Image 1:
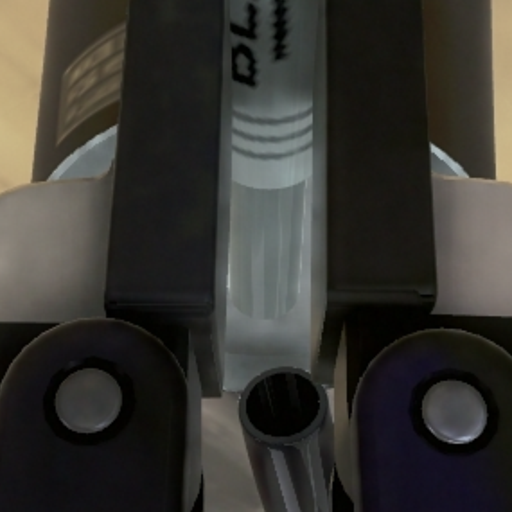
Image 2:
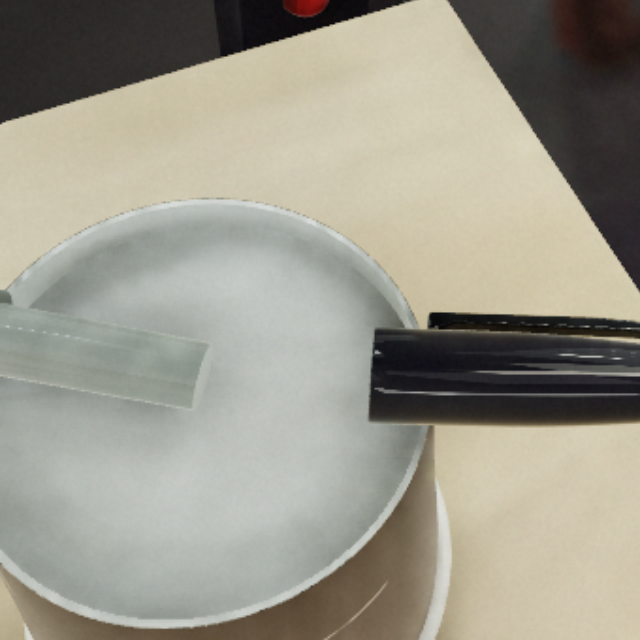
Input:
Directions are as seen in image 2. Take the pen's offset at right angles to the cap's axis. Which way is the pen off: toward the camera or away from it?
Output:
Away from the camera, 2.7 mm.

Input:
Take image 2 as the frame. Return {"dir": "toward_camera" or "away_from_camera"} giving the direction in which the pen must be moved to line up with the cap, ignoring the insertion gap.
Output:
{"dir": "toward_camera"}

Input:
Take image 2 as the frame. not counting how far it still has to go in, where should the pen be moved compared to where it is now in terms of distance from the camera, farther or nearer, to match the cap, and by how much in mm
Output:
nearer, 2.7 mm

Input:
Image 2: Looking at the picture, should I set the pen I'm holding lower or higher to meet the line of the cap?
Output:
higher

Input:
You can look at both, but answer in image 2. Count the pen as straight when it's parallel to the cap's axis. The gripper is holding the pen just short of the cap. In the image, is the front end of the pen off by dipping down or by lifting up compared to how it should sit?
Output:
down

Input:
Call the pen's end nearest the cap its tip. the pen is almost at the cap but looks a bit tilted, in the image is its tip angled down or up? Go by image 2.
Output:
its tip is angled down.

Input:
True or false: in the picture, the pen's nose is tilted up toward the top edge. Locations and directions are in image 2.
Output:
False
